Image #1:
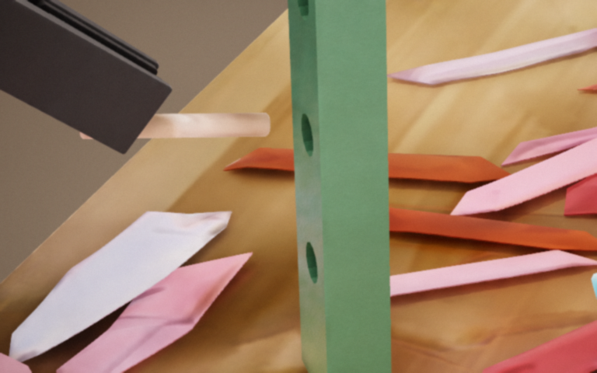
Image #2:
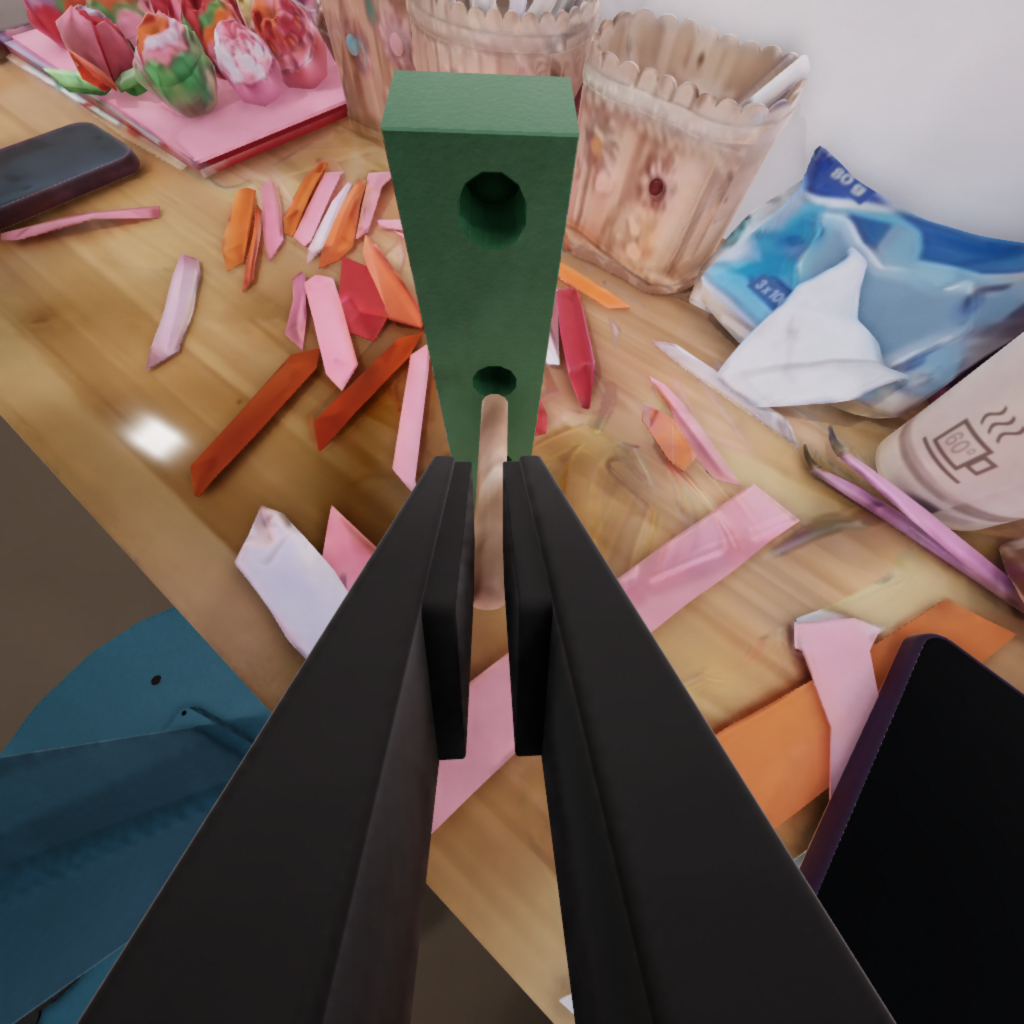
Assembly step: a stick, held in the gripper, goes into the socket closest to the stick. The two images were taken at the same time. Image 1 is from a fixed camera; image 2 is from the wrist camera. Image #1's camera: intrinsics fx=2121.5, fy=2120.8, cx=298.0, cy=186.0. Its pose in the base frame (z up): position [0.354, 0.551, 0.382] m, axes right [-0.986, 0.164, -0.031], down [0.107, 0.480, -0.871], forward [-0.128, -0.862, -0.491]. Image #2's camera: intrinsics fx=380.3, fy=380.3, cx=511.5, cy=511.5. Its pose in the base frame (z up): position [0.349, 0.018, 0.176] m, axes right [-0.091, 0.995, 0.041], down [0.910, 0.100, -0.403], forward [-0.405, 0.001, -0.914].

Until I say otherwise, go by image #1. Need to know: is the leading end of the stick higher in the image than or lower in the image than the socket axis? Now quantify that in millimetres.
4.7 mm higher
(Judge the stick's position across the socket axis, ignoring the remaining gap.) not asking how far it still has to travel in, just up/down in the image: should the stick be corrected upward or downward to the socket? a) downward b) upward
a
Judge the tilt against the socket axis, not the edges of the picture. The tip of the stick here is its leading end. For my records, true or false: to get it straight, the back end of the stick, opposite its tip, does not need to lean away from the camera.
False
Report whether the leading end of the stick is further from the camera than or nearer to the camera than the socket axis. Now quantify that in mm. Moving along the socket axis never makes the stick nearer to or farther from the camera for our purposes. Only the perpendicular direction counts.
2.8 mm nearer
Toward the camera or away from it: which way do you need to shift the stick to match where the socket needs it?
Away
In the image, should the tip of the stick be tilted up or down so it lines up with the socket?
up
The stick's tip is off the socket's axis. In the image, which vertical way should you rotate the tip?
Up
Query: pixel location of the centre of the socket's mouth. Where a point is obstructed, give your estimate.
[307, 134]
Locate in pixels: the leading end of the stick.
[268, 124]
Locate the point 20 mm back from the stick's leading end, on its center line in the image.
[200, 125]
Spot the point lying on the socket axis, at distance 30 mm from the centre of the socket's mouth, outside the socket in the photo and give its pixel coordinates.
[207, 150]
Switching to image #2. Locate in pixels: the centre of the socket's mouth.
[494, 382]
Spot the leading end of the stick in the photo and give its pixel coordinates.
[495, 402]
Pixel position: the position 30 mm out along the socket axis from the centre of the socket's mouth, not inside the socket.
[494, 473]
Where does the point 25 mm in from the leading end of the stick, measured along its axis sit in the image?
[492, 478]
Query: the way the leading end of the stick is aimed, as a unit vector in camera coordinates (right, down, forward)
[0.00, -0.85, 0.53]
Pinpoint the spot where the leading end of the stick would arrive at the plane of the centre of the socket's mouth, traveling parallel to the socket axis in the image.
[495, 368]
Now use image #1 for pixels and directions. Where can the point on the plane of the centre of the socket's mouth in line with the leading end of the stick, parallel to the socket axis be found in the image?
[306, 118]
